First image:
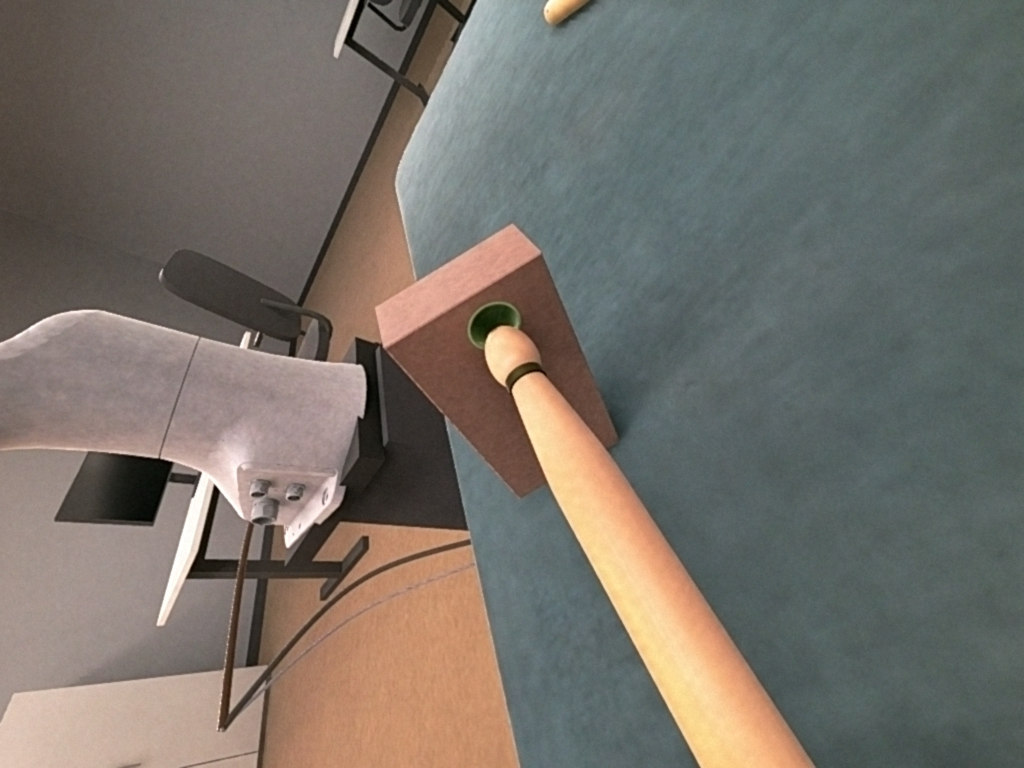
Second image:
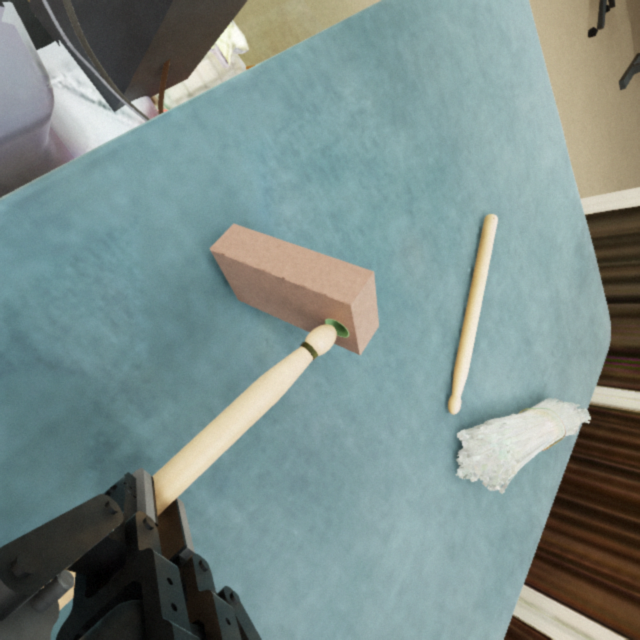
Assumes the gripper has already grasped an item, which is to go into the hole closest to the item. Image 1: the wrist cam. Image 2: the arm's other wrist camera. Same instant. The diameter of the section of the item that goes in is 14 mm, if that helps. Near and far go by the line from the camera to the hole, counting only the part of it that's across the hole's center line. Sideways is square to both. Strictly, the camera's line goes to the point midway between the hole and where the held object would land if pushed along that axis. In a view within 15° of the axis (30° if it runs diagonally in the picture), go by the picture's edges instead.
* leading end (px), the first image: (497, 332)
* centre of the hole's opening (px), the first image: (494, 326)
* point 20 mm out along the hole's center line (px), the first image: (518, 366)
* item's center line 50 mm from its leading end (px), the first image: (584, 478)
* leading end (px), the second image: (333, 327)
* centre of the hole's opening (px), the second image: (336, 328)
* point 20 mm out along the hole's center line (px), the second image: (317, 356)
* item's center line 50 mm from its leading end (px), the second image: (267, 390)
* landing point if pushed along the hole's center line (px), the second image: (334, 326)
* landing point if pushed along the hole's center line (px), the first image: (496, 331)
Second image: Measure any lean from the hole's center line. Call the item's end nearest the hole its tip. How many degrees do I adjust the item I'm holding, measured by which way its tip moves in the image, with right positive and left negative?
-11°
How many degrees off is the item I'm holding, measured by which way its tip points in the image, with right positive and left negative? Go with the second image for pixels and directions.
11°
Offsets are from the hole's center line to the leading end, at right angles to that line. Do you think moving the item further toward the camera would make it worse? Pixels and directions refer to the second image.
No
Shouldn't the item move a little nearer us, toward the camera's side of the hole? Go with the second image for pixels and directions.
Yes
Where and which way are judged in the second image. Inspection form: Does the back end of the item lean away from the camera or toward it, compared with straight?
The back end leans 5° away from the camera.
